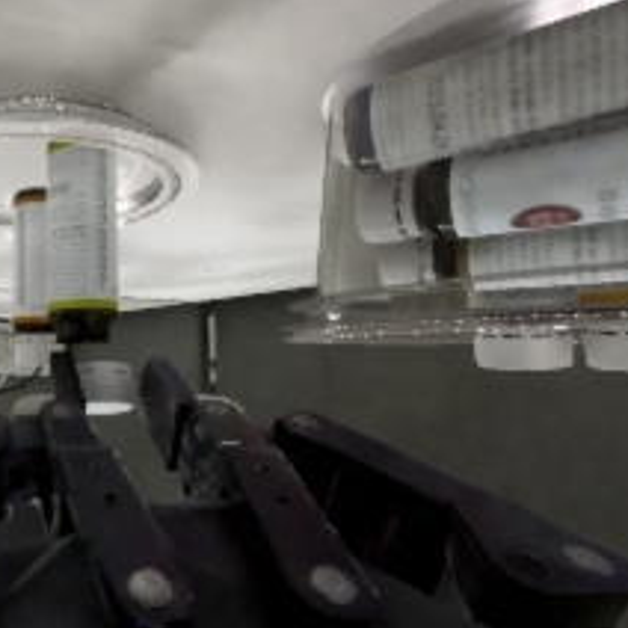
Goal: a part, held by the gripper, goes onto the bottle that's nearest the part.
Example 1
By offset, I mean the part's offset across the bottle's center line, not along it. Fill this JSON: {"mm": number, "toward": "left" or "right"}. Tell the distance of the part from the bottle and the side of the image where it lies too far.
{"mm": 6, "toward": "right"}
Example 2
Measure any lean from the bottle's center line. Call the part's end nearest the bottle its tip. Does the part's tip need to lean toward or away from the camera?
It needs to lean toward the camera.
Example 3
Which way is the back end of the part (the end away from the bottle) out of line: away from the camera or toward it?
Toward it
